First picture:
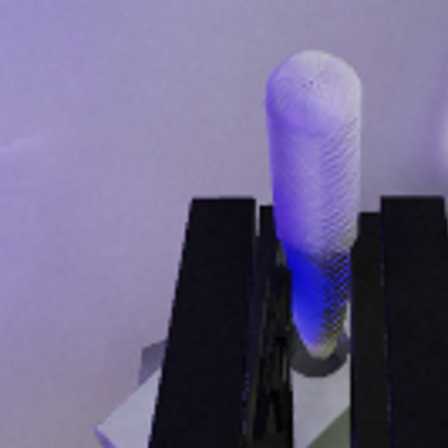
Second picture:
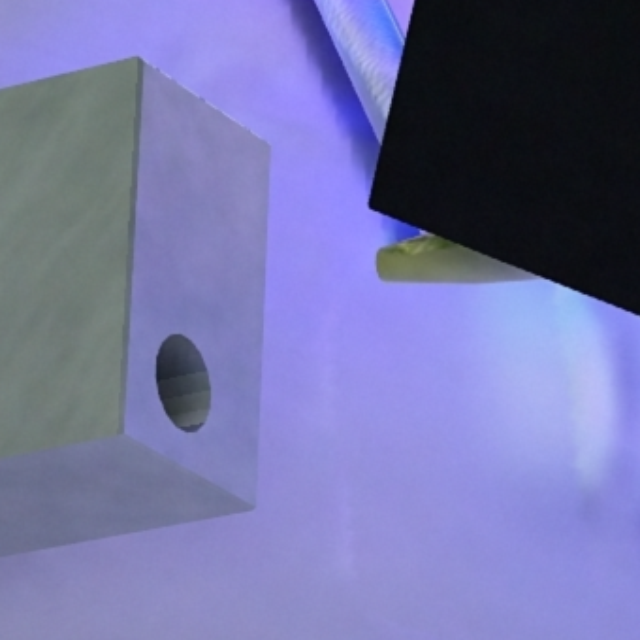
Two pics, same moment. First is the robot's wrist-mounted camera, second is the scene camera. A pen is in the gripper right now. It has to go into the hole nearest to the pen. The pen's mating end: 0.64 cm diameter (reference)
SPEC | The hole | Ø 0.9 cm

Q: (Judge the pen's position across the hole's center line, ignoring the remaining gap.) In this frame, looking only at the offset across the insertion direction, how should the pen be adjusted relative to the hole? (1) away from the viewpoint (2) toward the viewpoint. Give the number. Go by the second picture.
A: 1
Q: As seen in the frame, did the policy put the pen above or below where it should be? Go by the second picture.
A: Above
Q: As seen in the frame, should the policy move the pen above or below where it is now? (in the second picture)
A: Below
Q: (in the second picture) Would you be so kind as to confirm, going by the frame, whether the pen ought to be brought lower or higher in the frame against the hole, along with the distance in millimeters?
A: Lower, 6.7 mm
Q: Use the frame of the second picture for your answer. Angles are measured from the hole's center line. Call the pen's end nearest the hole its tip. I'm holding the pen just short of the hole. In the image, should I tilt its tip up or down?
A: Down
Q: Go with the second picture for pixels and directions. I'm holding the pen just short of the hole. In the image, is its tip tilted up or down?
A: Up
